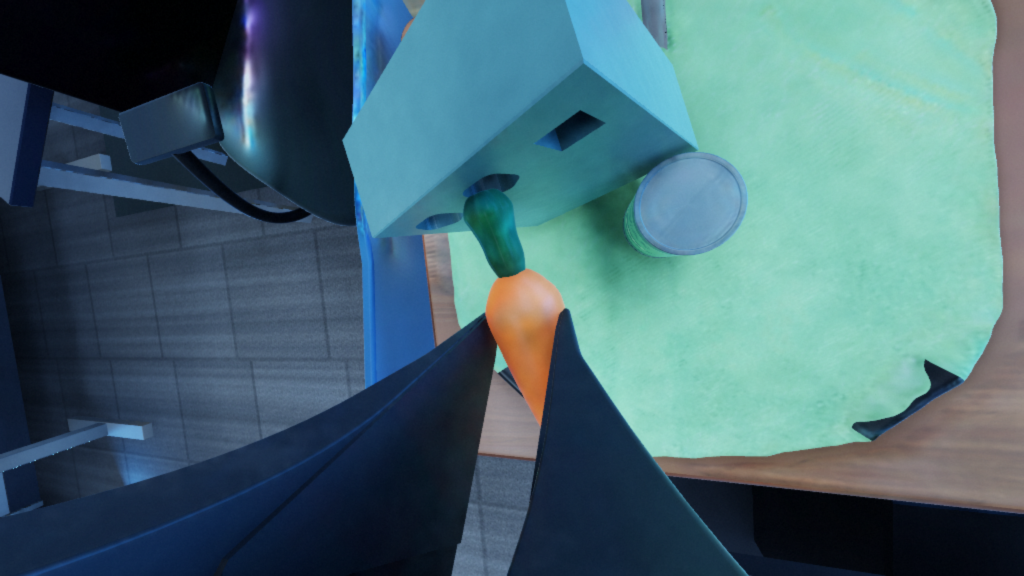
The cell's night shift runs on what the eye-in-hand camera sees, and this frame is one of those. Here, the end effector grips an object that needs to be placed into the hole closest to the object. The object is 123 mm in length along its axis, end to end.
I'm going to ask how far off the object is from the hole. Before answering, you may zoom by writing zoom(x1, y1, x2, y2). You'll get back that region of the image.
zoom(350, 120, 590, 360)
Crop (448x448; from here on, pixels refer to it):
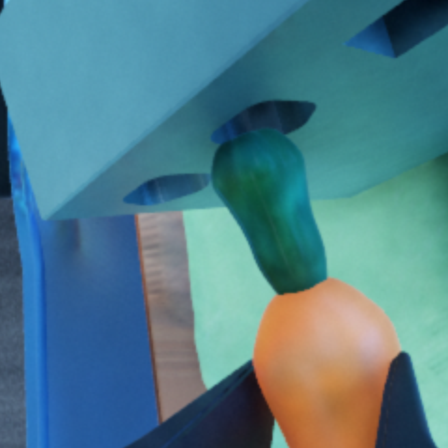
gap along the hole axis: 2 mm
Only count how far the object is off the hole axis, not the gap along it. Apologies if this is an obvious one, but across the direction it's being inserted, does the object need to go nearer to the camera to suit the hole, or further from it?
further
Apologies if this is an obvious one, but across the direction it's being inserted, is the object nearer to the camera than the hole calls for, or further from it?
nearer
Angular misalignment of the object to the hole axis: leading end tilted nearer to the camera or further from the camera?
nearer
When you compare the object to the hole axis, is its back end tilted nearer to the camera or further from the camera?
further
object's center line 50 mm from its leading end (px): (334, 378)
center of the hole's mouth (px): (264, 124)
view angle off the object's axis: 83 degrees
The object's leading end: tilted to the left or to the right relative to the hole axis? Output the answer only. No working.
left
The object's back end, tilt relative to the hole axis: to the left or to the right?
right
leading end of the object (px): (243, 135)
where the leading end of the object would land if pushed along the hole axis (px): (240, 126)
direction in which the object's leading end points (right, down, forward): [-0.34, -0.92, -0.20]
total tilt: 12 degrees
